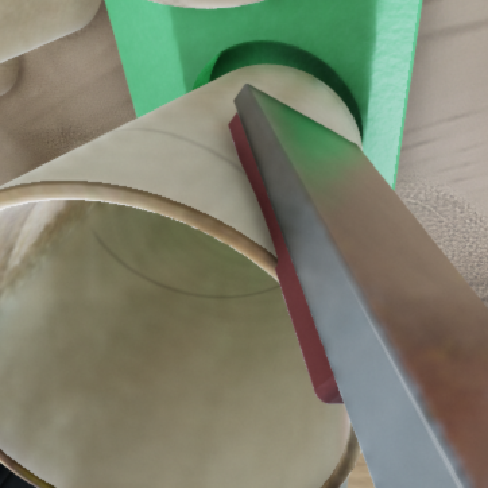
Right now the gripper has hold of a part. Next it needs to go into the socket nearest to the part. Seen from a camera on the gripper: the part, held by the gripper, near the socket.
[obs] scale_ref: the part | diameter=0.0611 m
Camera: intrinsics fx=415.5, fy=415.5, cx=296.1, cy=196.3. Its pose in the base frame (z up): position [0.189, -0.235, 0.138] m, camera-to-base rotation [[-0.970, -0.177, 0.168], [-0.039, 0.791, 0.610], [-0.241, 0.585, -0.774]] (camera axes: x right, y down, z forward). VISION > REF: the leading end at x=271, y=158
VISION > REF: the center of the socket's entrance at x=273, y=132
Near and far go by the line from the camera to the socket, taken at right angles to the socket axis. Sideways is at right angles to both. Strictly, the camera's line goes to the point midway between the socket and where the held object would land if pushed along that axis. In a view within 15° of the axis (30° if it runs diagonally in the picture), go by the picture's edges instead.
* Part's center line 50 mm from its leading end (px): x=229, y=229
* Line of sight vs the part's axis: 22°
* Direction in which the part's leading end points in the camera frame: [0.14, -0.41, 0.90]
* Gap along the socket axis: 8.6 mm
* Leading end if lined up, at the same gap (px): x=265, y=144
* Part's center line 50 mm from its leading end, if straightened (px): x=212, y=263
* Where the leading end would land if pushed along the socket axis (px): x=278, y=145

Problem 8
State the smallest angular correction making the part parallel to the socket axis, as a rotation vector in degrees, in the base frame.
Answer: [-13, 5, 0]

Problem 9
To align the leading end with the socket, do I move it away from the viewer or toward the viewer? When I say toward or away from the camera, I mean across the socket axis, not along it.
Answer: Toward

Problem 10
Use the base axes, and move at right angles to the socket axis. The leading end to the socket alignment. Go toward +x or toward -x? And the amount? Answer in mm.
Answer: +x, 1.9 mm

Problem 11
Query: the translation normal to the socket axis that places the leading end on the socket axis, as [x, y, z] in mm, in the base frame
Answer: [1.9, -5.1, 0.0]

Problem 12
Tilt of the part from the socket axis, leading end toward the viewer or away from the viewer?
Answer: Away

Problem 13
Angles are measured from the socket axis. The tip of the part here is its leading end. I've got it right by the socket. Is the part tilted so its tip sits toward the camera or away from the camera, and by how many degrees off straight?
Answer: Tip away from the camera, 14°

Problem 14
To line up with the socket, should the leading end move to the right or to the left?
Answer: Left

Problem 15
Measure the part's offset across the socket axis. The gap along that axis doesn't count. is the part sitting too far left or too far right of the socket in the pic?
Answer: too far right
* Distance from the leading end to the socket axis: 5.4 mm
